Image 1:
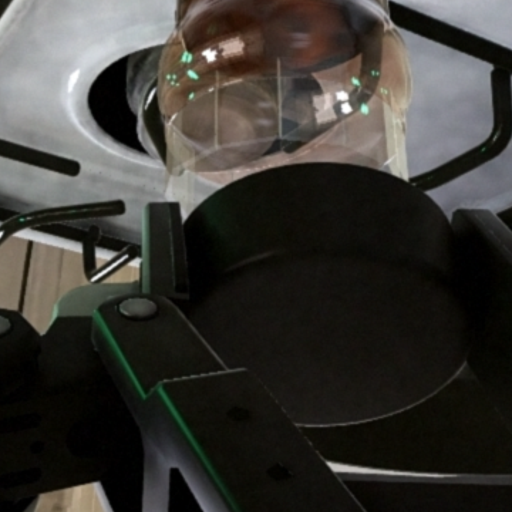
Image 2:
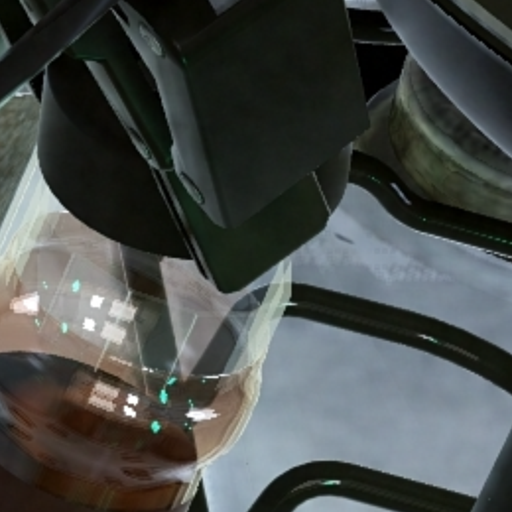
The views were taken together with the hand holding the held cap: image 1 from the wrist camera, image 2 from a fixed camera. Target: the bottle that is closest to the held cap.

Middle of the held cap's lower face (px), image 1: x=310, y=261
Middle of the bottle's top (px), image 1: x=283, y=194
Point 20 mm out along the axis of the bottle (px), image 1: x=286, y=298
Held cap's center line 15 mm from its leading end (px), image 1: x=318, y=329
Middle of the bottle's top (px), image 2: x=166, y=235
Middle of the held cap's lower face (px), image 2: x=192, y=158
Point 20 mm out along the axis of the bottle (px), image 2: x=211, y=133
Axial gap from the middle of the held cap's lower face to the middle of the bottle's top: 11.3 mm
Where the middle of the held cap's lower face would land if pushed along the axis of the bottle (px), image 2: x=167, y=215
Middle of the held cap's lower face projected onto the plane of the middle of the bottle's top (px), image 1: x=308, y=204
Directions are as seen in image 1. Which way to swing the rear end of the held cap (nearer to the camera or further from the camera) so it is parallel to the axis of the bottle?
Further
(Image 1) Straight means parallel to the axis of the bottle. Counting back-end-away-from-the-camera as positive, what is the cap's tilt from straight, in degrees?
-18 degrees
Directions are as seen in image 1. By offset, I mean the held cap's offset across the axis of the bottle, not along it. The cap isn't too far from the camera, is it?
Yes, it is.
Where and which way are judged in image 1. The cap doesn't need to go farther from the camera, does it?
No, it doesn't.
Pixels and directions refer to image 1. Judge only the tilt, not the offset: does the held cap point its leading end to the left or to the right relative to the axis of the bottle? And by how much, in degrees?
Left, 3 degrees
